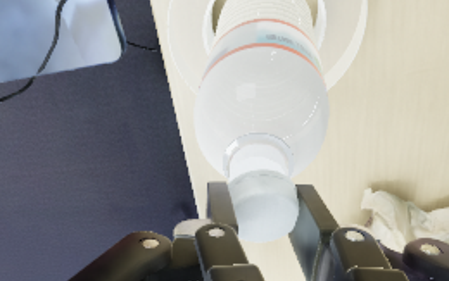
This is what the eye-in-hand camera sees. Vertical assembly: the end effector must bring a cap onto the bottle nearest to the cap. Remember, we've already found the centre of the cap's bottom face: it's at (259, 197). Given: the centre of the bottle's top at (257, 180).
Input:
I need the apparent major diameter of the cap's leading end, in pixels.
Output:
76 px

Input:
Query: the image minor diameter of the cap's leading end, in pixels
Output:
53 px

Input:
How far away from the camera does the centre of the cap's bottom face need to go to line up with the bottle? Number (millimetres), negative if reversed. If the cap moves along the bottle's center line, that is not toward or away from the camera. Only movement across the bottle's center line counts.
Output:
-1

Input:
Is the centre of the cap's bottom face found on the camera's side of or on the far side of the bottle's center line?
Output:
far side

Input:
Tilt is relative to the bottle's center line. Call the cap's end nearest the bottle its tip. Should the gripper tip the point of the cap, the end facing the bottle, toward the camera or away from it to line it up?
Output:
Away from it

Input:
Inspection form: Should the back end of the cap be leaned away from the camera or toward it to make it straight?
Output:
The back end should be leaned 6° toward the camera.

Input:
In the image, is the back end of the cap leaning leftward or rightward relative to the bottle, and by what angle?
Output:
Rightward, 8°

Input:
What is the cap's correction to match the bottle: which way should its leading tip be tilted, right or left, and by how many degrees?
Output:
Right, 8 degrees

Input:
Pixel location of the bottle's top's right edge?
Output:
(286, 181)

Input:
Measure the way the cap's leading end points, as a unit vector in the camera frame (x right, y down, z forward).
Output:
[0.01, -0.70, 0.72]

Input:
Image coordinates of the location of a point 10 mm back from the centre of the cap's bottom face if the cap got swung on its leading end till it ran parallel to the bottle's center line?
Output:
(258, 214)
